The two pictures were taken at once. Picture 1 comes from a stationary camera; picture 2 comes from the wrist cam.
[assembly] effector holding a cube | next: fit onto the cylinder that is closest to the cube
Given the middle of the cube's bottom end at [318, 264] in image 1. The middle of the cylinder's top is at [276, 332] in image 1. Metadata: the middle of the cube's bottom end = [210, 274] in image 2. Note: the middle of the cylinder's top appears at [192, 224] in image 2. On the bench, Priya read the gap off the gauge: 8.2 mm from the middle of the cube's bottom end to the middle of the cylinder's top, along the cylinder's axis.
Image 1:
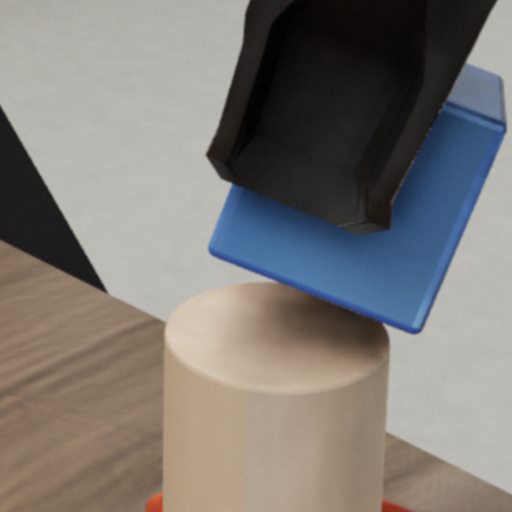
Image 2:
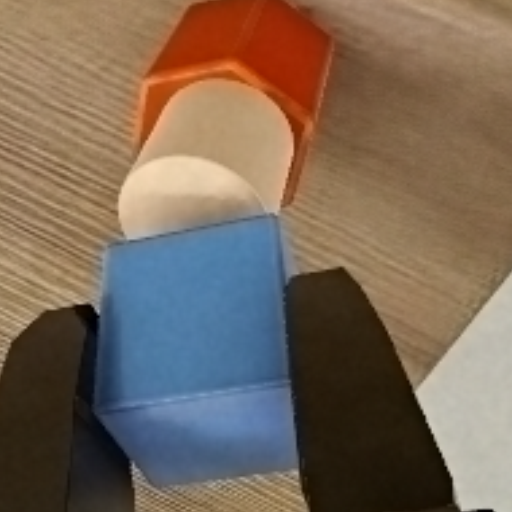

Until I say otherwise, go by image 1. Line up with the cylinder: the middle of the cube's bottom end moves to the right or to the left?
Left
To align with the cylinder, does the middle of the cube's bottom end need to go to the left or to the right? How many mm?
Left, 5 mm
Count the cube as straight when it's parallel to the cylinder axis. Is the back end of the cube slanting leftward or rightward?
It slants rightward.
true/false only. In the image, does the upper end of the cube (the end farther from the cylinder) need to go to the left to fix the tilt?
true
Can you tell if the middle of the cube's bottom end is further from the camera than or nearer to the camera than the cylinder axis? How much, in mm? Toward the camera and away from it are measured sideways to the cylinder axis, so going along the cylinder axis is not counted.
Further, 4 mm
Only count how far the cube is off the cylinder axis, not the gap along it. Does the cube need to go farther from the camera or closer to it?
Closer to the camera, by 4 mm.
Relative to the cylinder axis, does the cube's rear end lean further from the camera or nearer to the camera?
Further
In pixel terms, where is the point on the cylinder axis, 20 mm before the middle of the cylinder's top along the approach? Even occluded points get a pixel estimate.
[282, 192]
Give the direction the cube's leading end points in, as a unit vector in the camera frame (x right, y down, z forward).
[-0.31, 0.91, 0.28]
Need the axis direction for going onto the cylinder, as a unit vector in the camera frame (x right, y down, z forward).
[0.03, 0.92, 0.39]
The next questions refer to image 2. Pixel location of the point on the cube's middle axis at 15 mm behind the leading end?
[213, 354]
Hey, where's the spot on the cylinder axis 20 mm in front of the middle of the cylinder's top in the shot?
[161, 301]
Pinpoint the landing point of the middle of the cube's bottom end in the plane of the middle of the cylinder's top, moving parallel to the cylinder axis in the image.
[220, 243]
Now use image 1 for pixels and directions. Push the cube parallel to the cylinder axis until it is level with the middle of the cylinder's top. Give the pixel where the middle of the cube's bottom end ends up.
[316, 319]
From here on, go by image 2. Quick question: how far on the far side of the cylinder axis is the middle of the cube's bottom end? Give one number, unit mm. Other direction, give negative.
2
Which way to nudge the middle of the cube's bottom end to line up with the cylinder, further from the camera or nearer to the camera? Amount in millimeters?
Nearer, 2 mm
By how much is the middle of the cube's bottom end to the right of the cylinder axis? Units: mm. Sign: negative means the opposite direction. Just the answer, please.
6
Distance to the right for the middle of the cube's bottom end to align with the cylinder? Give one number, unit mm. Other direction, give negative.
-6
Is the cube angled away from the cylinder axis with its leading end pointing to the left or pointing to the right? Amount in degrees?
Left, 18°
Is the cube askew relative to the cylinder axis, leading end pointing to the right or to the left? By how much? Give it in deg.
Left, 18°
